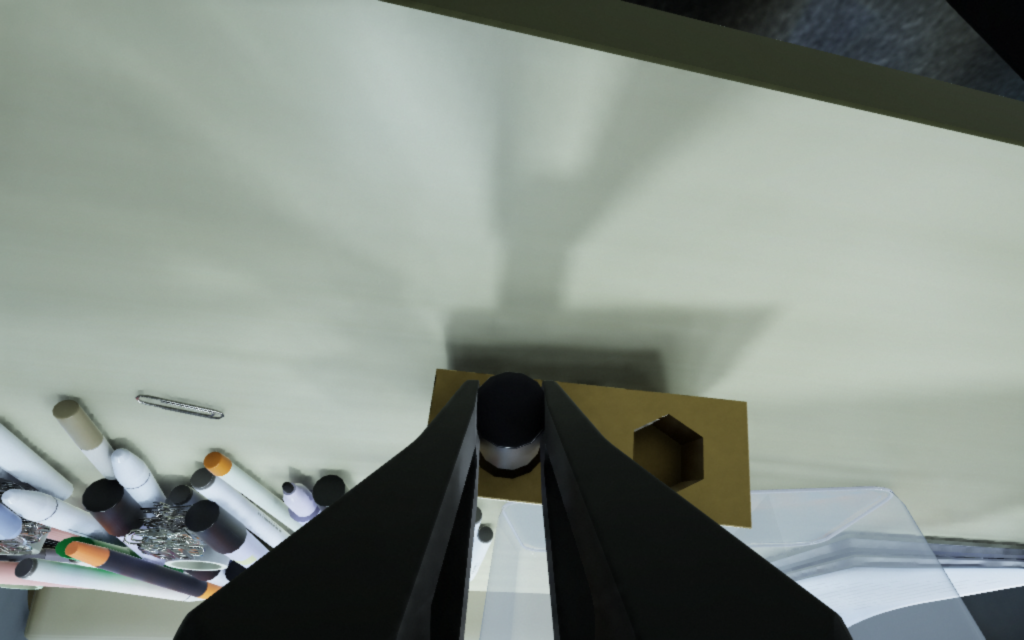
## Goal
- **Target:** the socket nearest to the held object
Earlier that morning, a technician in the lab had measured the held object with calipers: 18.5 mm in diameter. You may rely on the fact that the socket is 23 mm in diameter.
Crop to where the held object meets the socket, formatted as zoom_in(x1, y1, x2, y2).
zoom_in(440, 390, 580, 530)
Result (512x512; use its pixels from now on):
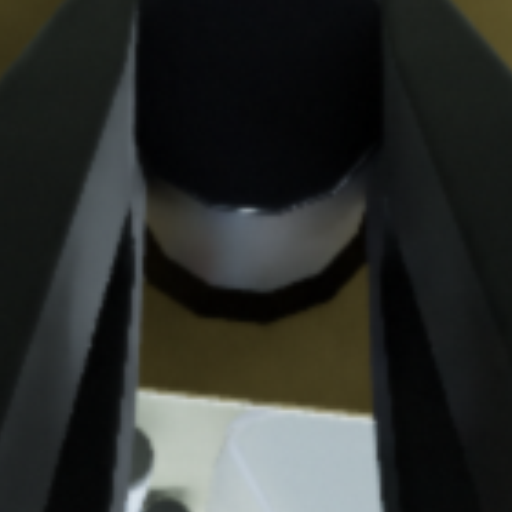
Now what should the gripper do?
It's lined up and straight, so slide it straight in.
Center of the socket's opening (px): (249, 169)
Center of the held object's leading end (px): (253, 168)
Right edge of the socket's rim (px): (398, 169)
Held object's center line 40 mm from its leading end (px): (257, 80)
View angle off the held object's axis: 7 degrees
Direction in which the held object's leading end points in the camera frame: [-0.01, 0.33, 0.94]
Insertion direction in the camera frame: [0.00, 0.33, 0.94]
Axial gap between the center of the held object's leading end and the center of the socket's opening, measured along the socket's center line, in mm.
Can't tell exactly when looking along the axis: probably 0 to 6 mm. A side view would help.
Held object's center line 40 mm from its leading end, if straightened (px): (251, 82)
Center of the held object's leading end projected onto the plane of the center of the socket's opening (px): (253, 169)
